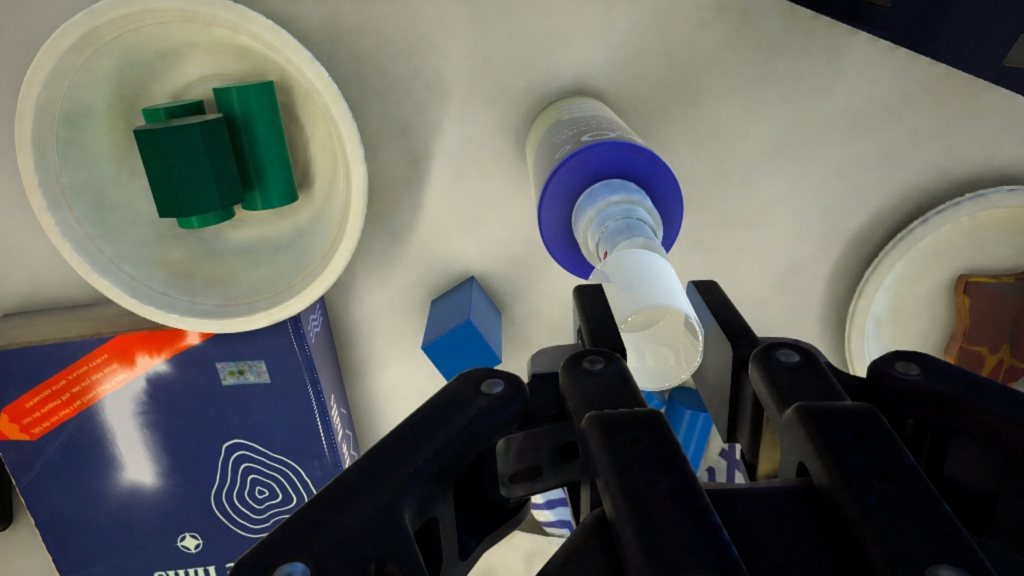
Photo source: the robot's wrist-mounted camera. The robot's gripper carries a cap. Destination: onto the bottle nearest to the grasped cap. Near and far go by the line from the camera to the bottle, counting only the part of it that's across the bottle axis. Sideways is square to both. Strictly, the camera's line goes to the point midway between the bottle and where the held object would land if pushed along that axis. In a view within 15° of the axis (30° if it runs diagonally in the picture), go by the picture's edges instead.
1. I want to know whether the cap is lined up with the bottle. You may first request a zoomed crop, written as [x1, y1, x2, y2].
[540, 170, 740, 370]
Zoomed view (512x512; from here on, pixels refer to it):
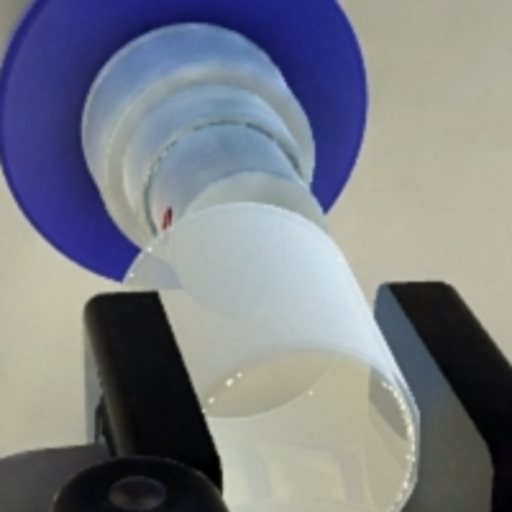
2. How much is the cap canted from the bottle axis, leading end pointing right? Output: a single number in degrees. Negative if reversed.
0
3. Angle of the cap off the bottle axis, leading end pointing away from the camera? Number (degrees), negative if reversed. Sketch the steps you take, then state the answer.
If it were straight, the cap would be seen about 24° from end-on
It's seen about 25° from end-on
Its back end leans 25 - 24 = 1° farther from the camera, so its leading end points closer to the camera
Answer: -1
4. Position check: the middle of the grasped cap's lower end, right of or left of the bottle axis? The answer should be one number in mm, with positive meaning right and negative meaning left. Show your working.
Leading end at (235, 316), bottle at (250, 247)
Gap along the axis ≈ 16.1 mm
Pushed straight on, it lands at (211, 260)
Its miss has a component of 41.5 px left
Scale that way ≈ 9.25 px/mm
Offset = 41.5 / 9.25 = 4.5 mm
Answer: -4.5
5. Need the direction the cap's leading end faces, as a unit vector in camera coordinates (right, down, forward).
[-0.02, -0.39, 0.92]
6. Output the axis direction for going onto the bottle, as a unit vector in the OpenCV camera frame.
[-0.01, -0.37, 0.93]
